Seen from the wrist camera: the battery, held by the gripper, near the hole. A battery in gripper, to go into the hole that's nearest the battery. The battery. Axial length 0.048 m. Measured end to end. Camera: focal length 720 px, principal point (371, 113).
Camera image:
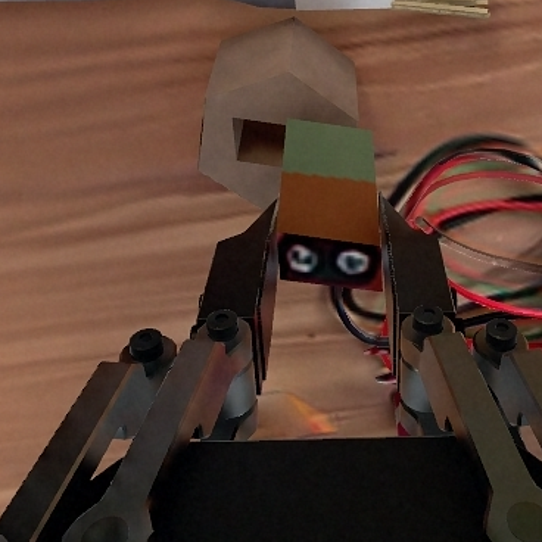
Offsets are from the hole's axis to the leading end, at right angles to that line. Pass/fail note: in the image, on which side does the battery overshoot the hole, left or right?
Right
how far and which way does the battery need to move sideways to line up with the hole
17.1 mm left
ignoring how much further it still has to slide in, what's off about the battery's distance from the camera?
it's too close
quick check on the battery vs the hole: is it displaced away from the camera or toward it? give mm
toward the camera, 9.3 mm
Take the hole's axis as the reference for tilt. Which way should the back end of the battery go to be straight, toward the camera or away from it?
Toward the camera, by 4°.
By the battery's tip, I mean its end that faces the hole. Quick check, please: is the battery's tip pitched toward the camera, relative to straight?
Yes
